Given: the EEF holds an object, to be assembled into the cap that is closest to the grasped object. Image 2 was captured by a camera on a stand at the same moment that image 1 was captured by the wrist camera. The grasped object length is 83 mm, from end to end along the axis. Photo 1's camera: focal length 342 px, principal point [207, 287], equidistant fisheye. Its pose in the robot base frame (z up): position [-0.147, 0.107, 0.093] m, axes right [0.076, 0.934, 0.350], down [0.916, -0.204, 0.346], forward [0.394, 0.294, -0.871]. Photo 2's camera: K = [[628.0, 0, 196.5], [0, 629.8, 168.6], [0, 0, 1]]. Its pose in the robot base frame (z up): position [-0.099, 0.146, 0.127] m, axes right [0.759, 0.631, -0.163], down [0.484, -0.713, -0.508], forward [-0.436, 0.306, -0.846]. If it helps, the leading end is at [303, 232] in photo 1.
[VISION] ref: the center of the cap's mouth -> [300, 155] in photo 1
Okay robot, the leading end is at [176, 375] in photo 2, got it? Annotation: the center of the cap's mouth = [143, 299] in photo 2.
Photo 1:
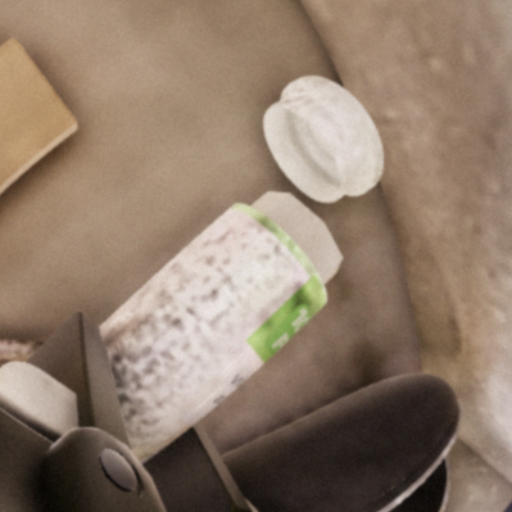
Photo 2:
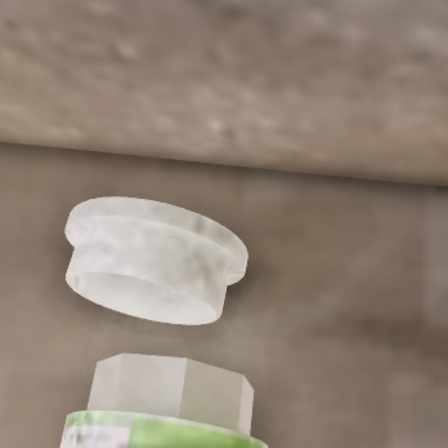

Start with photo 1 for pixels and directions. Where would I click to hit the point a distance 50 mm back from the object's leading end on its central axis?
[133, 383]
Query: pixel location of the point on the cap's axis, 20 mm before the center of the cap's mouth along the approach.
[237, 198]
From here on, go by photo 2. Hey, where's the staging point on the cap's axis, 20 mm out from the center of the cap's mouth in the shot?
[114, 416]
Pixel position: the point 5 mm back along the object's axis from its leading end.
[171, 410]
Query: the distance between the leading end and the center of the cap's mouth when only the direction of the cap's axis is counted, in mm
13.4 mm
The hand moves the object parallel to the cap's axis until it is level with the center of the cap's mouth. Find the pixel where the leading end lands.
[194, 290]
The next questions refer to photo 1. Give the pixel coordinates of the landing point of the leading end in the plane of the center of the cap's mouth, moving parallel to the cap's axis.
[344, 200]
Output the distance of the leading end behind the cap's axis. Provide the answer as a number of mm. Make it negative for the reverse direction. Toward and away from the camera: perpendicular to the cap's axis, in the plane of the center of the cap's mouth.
-4.9
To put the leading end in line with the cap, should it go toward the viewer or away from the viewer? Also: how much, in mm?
away, 4.9 mm
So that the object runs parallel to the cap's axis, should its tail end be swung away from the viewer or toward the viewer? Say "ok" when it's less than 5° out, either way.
ok
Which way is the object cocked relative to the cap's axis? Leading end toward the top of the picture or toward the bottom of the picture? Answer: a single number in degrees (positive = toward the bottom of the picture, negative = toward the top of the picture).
-5.2
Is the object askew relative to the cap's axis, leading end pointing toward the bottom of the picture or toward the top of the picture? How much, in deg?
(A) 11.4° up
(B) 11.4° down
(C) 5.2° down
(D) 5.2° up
D
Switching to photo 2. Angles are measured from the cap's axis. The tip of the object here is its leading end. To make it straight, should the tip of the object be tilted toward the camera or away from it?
The tip should be tilted 4.0° toward the camera.
